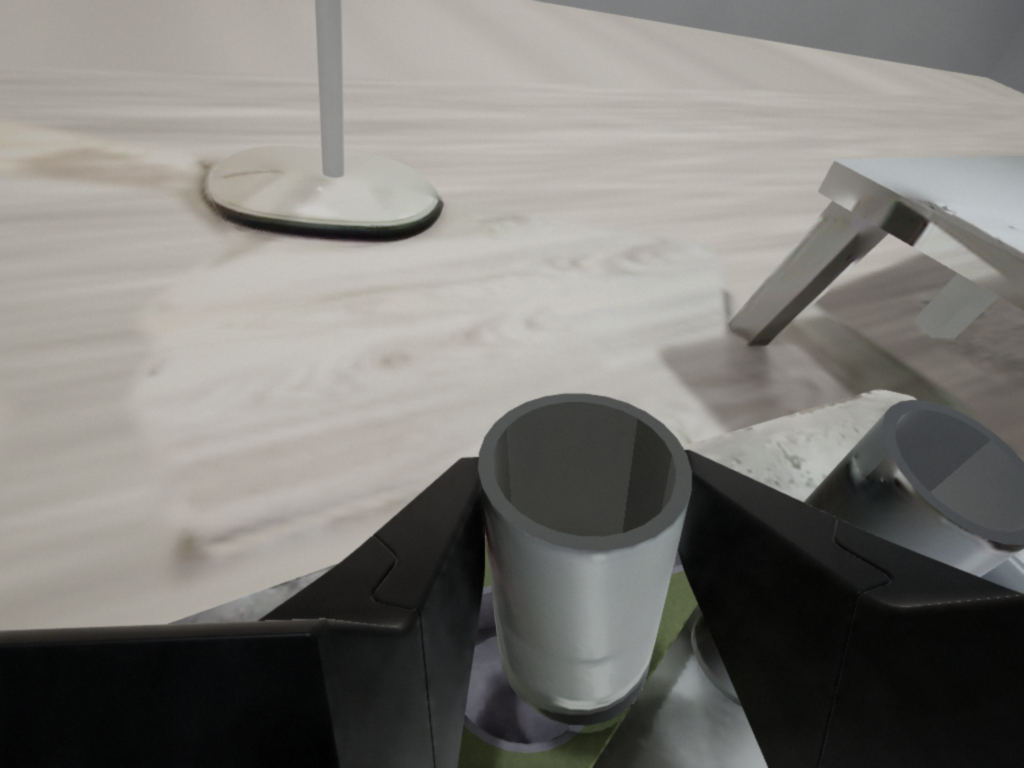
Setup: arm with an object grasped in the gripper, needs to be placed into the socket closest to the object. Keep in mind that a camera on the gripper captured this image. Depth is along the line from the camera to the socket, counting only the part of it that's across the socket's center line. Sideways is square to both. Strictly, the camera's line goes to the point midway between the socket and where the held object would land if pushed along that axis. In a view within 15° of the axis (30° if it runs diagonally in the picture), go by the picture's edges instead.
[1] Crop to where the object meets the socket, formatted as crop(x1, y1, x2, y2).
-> crop(250, 298, 720, 768)
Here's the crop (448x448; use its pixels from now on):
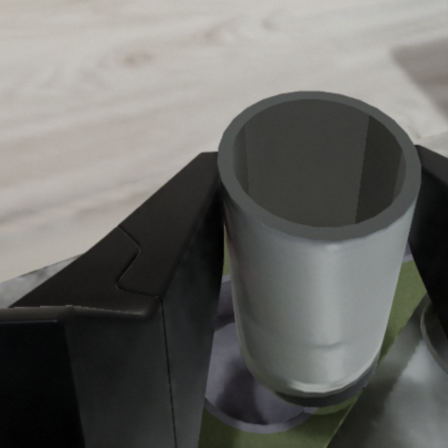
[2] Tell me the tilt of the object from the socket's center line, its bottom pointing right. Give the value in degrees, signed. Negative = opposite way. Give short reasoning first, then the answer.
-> Bottom at (307, 332)
50 mm back along its center line: (314, 202)
If it were straight, that would be at (372, 212)
The difference has a component of 56.7 px left
At about 5.66 px/mm, that's 56.7 / 5.66 = 10.0 mm
Its back end leans asin(10.0 / 50) = 12° that way, so its bottom points right
Final answer: 12
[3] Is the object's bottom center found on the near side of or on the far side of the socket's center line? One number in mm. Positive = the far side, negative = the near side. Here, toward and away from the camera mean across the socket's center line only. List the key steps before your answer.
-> Bottom at (307, 332), socket at (255, 344)
Gap along the axis ≈ 8.1 mm
Pushed straight in, it lands at (299, 346)
Its miss has a component of 20.8 px to the far side
Scale that way ≈ 3.89 px/mm
Offset = 20.8 / 3.89 = 5.3 mm
Final answer: 5.3
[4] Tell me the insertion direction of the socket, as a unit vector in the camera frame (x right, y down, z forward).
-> [-0.17, 0.73, 0.66]
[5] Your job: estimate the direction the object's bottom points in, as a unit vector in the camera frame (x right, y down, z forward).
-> [0.04, 0.76, 0.65]
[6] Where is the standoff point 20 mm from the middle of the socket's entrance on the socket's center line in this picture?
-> (271, 306)
